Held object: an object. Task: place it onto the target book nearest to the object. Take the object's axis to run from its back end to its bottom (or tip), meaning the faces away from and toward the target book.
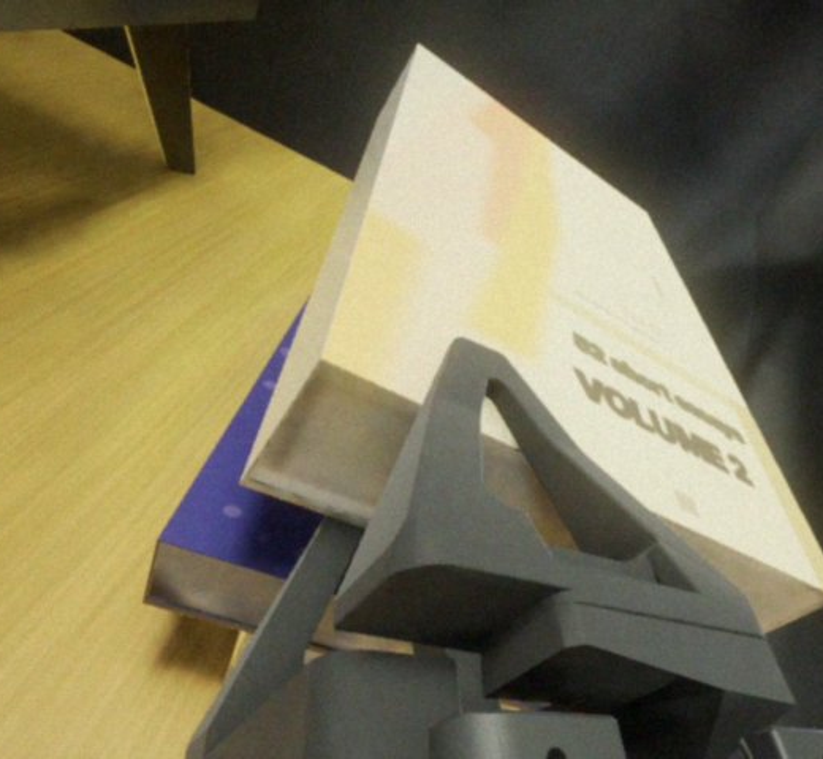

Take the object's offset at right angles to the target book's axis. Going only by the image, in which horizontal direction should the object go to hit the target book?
Rightward

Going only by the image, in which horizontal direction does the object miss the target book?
Leftward

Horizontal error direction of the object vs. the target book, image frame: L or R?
L

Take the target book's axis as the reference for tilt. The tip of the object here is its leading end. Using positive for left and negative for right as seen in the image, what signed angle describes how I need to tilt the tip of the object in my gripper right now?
-9°

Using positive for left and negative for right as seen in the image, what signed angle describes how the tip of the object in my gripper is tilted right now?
9°

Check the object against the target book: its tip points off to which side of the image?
Left

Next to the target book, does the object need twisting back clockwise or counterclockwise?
clockwise
